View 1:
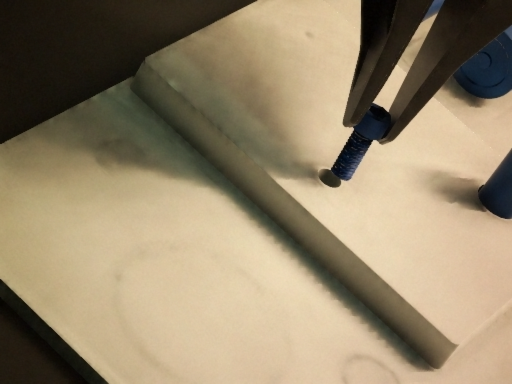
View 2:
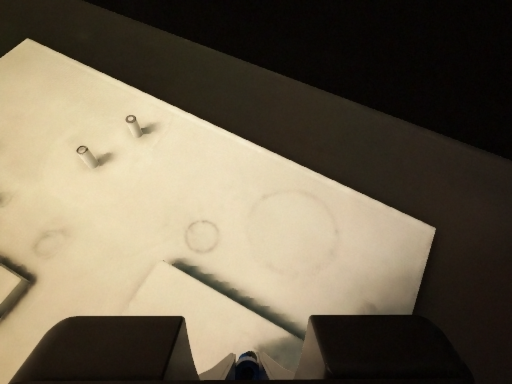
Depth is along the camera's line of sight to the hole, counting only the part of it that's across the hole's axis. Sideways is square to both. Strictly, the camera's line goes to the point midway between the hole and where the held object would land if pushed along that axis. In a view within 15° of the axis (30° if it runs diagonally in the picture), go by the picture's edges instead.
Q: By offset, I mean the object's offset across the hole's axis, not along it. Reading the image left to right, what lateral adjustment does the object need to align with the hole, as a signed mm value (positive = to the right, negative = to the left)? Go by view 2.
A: +2.6 mm
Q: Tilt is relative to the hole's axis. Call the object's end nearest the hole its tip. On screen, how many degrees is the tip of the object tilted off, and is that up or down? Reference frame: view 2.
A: 11°, up
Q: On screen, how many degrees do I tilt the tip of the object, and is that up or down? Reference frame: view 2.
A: 11°, down
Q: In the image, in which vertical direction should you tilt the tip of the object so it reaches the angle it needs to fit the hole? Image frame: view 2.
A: Down
